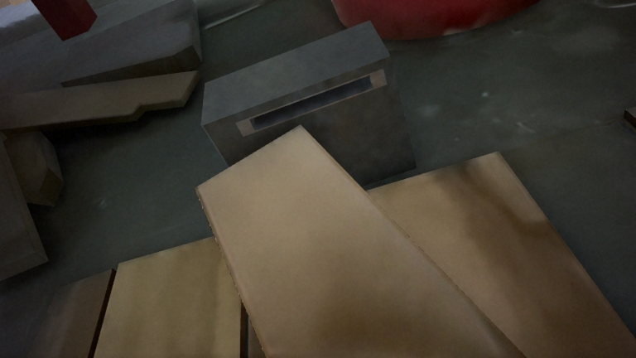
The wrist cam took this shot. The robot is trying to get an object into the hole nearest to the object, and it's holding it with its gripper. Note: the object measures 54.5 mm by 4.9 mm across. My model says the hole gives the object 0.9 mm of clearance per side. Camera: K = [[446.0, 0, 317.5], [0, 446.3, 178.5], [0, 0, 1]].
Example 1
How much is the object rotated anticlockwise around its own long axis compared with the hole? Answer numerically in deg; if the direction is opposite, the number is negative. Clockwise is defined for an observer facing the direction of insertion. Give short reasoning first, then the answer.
Across its leading end, its midline runs from (196, 191) to (302, 128)
Matched to the hole, that would run from (196, 190) to (302, 128)
So it's rolled about 1° anticlockwise
So: 1

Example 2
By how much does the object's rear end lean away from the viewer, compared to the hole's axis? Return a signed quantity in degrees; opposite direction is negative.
-7

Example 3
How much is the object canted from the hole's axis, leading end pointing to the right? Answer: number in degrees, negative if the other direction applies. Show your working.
Leading end at (250, 159)
50 mm back along its center line: (293, 223)
If it were straight, that would be at (254, 245)
The difference has a component of 42.0 px to the right
At about 2.79 px/mm, that's 42.0 / 2.79 = 15.1 mm
Its rear end leans asin(15.1 / 50) = 18° that way, so its leading end points to the left
So: -18

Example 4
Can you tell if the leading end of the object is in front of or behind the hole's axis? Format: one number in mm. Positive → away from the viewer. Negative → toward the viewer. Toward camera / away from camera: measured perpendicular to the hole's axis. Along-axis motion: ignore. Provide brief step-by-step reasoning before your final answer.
Leading end at (250, 159), hole at (310, 103)
Gap along the axis ≈ 11.3 mm
Pushed straight in, it lands at (249, 144)
Its miss has a component of 32.3 px away from the viewer
Scale that way ≈ 1.84 px/mm
Offset = 32.3 / 1.84 = 17.6 mm
So: 17.6

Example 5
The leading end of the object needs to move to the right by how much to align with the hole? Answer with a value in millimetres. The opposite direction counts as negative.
29.8

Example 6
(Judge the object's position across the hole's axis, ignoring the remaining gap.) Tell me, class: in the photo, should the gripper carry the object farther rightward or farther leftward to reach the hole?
It should carry it farther rightward.
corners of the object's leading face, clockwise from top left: (193, 187), (300, 124), (304, 132), (199, 195)
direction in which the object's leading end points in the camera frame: [-0.42, -0.50, 0.76]
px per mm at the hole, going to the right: 2.3
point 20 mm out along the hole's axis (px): (317, 129)
